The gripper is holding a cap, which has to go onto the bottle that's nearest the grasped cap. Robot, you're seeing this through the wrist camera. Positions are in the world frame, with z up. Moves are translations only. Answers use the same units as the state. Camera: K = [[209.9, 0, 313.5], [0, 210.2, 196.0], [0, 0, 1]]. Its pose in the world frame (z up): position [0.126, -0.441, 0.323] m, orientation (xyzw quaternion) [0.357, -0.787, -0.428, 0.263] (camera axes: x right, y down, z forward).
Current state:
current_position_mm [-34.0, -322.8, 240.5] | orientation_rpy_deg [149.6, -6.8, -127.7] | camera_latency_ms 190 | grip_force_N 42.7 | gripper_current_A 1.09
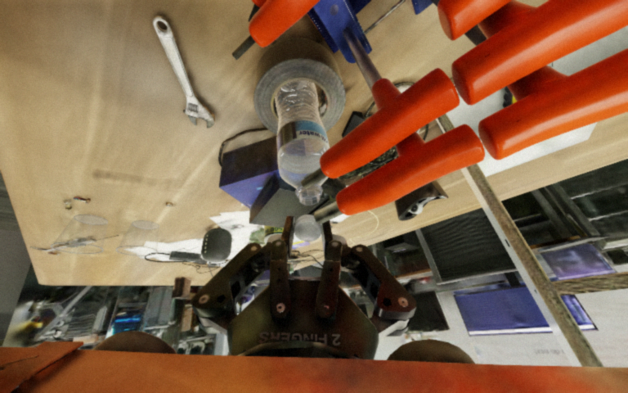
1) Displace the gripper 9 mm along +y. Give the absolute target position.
[-34.0, -313.8, 240.5]
